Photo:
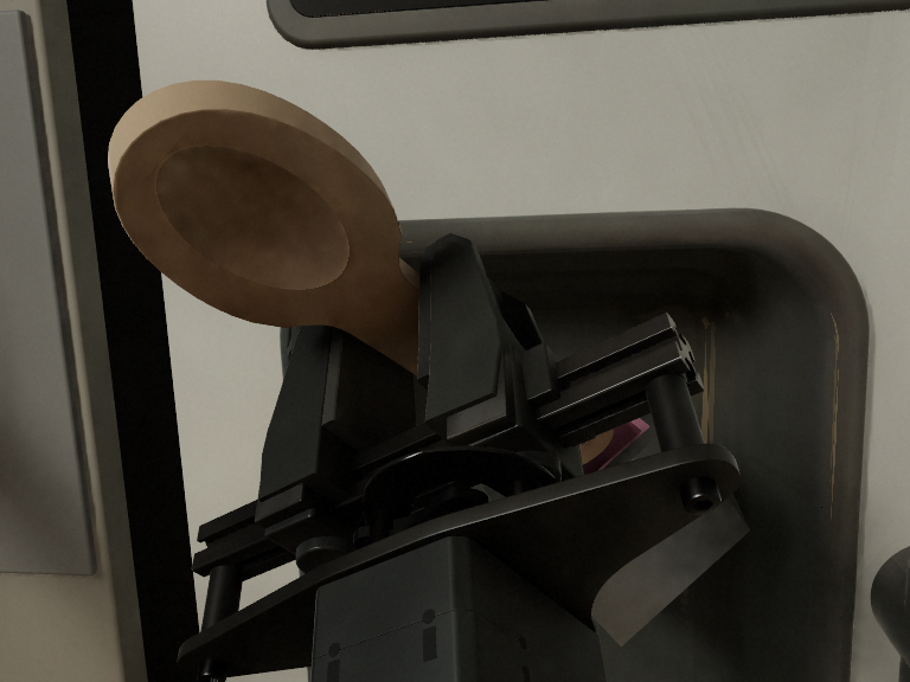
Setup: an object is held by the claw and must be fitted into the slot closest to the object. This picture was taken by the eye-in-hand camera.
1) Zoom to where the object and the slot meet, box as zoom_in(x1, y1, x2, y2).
zoom_in(520, 360, 710, 550)
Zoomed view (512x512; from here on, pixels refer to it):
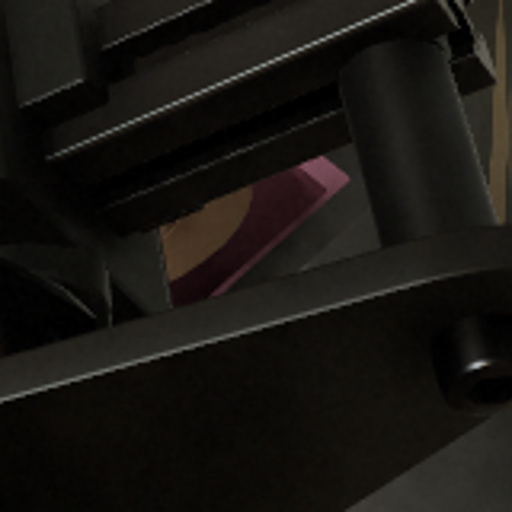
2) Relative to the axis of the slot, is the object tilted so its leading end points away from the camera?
Yes
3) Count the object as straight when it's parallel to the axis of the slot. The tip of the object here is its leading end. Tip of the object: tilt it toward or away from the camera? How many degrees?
Toward, 21°
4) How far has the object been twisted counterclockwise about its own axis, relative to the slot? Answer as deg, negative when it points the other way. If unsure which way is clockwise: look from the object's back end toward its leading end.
-16
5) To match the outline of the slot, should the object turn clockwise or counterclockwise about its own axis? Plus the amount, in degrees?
Counterclockwise, 16°
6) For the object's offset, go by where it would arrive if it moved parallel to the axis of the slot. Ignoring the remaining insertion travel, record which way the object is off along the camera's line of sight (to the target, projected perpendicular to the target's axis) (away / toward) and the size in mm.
Toward, 3.5 mm
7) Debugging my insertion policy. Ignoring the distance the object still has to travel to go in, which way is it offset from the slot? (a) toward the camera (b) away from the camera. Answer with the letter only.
a
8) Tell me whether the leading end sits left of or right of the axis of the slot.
Left
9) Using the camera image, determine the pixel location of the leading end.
(179,237)
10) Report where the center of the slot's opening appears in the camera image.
(219,245)
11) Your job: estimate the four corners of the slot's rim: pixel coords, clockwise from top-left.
(114,299), (281,152), (328,190), (156,343)
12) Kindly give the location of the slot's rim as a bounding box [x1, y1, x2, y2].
[114, 152, 328, 343]
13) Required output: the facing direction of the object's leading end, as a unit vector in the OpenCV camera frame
[0.53, 0.39, 0.75]
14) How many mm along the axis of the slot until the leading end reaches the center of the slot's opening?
7.1 mm
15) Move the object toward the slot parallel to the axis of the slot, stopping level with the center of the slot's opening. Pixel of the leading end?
(212,279)
